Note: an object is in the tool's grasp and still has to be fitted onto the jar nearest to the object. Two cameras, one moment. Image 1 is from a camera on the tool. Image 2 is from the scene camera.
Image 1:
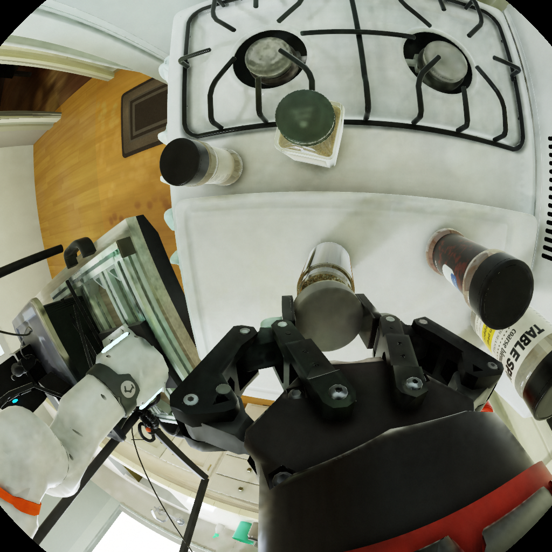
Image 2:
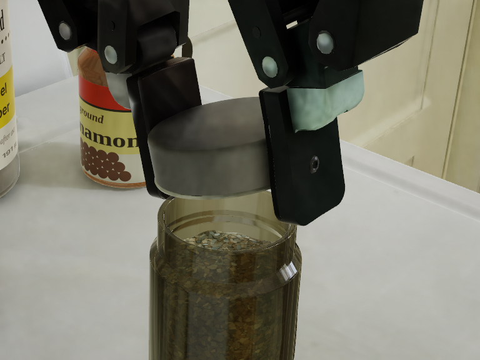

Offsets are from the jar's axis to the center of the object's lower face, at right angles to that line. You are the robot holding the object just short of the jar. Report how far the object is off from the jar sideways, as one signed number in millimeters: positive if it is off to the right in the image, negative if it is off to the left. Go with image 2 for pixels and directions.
+1.6 mm
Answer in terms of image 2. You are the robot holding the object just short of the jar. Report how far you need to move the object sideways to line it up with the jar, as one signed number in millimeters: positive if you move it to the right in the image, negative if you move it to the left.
-1.6 mm
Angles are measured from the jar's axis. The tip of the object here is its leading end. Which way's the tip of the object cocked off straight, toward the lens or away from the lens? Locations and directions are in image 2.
Toward
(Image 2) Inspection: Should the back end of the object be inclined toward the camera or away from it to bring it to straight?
The back end should be inclined 7° toward the camera.
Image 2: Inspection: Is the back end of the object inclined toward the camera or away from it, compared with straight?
The back end is inclined 7° away from the camera.
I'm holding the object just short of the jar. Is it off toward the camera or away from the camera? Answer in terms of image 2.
It's off away from the camera.
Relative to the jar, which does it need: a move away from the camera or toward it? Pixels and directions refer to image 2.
toward
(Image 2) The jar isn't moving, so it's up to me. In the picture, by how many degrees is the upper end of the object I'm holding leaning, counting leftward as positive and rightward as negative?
12°
